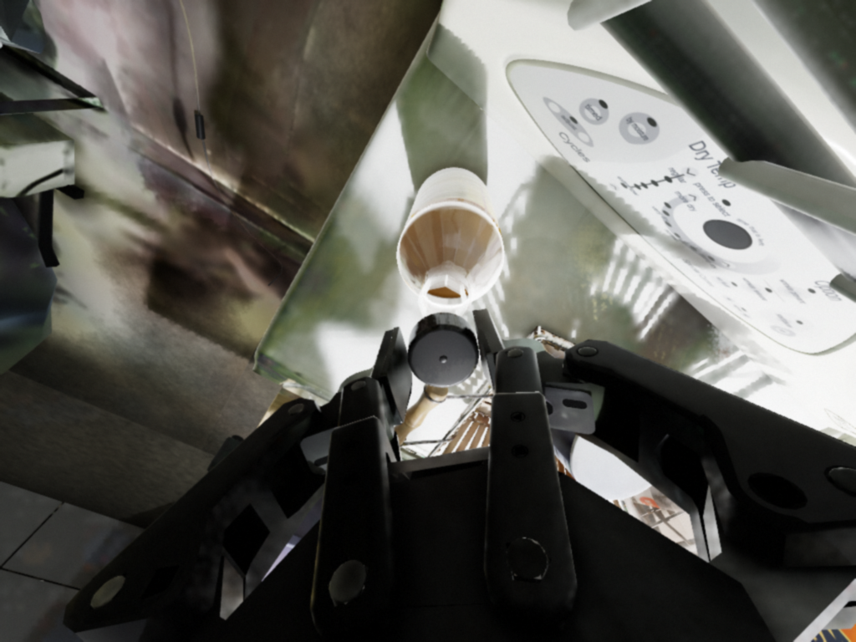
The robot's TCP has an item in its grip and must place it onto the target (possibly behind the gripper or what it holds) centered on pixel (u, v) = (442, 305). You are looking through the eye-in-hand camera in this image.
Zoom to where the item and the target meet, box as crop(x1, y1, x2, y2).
crop(350, 280, 500, 430)
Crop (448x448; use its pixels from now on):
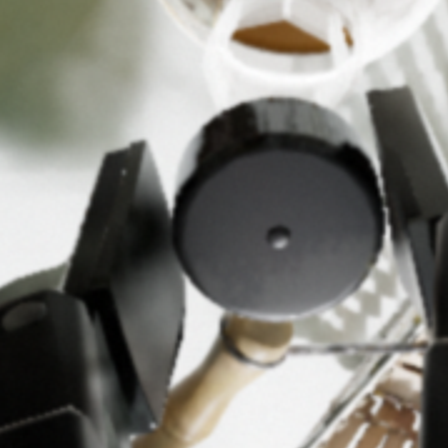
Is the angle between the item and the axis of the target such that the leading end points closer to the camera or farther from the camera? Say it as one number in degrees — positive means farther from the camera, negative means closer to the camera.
11.0
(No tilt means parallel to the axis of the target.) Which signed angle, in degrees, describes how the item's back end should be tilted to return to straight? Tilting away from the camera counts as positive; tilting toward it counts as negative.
+11.0°
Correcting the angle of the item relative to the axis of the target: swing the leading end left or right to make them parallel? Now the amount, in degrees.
right, 3.0°
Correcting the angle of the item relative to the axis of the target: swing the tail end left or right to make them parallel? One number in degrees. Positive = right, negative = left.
-3.0
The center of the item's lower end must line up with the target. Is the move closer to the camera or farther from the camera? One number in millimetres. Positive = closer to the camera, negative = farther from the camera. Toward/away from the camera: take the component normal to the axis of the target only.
2.4
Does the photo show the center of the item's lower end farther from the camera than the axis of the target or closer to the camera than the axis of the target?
farther
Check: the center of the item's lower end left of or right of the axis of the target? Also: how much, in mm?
right, 1.8 mm
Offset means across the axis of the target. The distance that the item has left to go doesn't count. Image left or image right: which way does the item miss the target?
Image right
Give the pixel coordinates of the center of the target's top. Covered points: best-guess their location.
[275, 76]
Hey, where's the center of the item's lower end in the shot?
[275, 190]
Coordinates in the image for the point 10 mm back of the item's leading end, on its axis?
[276, 225]
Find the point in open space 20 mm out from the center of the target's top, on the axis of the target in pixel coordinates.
[267, 148]
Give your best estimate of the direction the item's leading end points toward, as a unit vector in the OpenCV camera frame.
[0.03, -0.42, 0.91]
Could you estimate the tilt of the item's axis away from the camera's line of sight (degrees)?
28.5°
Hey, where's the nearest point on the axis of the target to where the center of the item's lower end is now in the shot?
[264, 176]
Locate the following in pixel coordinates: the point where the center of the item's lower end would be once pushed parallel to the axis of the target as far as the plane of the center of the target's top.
[284, 89]
